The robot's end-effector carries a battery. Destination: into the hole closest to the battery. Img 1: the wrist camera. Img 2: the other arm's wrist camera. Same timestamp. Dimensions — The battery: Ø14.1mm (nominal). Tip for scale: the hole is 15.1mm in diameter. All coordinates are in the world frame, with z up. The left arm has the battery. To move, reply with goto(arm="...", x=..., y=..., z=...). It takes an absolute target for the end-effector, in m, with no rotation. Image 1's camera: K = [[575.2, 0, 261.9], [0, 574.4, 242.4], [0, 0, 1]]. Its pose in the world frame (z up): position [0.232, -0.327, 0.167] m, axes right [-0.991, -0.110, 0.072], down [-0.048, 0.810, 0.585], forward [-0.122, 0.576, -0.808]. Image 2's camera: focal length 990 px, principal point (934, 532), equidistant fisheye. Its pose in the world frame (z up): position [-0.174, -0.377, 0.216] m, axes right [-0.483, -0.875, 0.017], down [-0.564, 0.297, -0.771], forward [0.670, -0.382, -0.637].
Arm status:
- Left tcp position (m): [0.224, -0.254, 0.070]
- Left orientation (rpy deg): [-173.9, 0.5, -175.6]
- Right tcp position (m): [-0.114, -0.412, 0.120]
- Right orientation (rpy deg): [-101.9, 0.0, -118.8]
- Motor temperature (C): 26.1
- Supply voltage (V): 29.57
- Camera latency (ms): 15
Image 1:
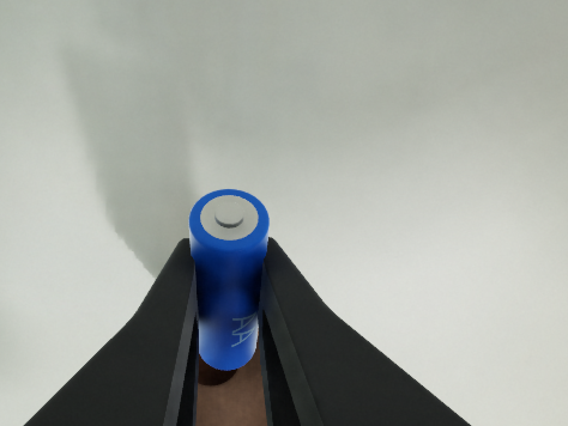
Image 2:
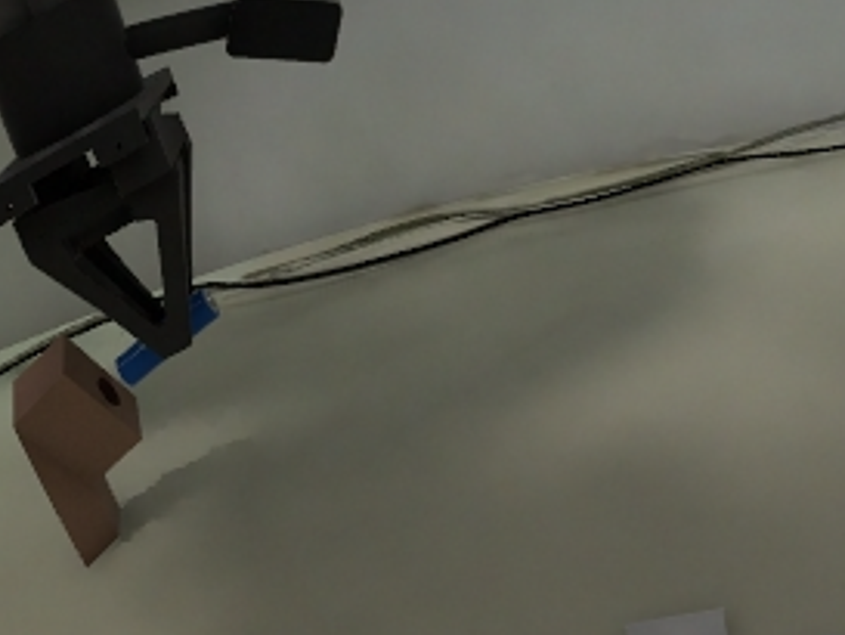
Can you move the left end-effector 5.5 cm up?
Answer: goto(arm="left", x=0.224, y=-0.254, z=0.125)
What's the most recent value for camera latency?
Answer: 15 ms
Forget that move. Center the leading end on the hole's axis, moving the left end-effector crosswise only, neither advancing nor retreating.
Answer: goto(arm="left", x=0.228, y=-0.254, z=0.068)
